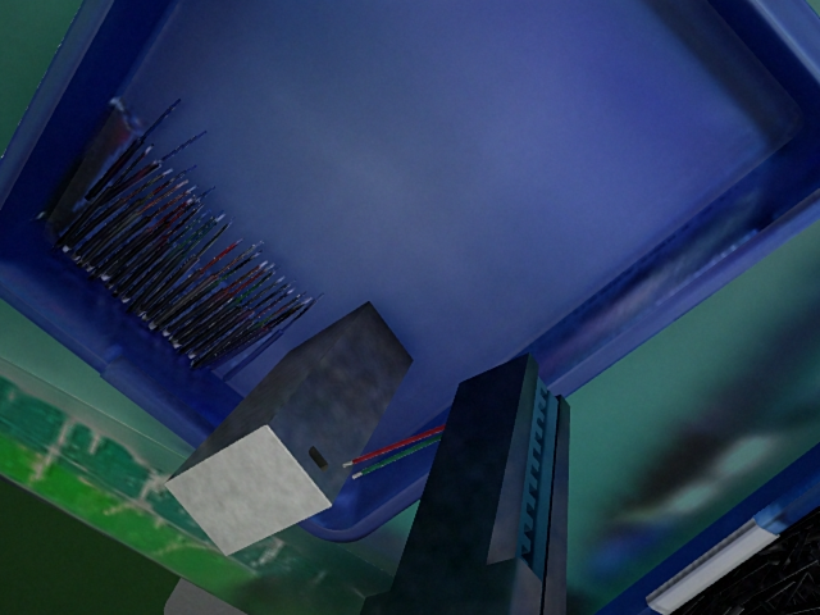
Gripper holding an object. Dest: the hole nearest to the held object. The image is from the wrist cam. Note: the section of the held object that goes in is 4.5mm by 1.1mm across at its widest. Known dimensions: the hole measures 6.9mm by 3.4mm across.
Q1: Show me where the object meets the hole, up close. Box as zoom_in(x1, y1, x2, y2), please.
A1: zoom_in(310, 400, 480, 570)
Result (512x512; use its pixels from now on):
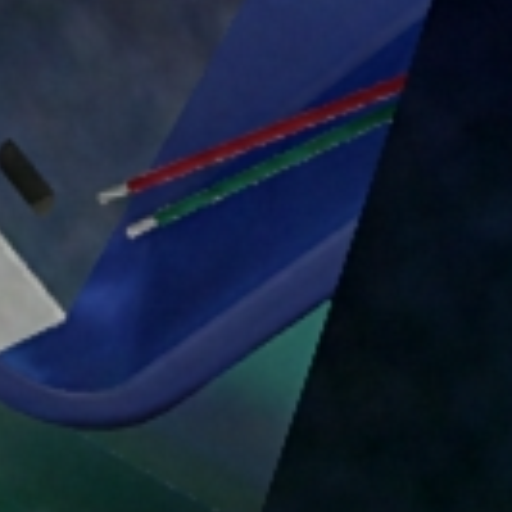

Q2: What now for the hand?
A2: Swing the object's back end 3° toward the top of the picture and 4° further from the camera, pivoting on its leading end. Roll it 4° clockwise, as seen from its back end. Shift the object 6 mm toward the top of the picture and 2 mm further from the camera. Then slide it straight in.

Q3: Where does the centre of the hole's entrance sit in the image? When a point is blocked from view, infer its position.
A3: (25, 178)

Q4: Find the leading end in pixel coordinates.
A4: (114, 215)

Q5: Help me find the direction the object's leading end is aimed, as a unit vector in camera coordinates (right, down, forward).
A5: [-0.75, 0.42, 0.50]

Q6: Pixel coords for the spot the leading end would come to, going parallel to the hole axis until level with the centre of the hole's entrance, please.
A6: (41, 251)
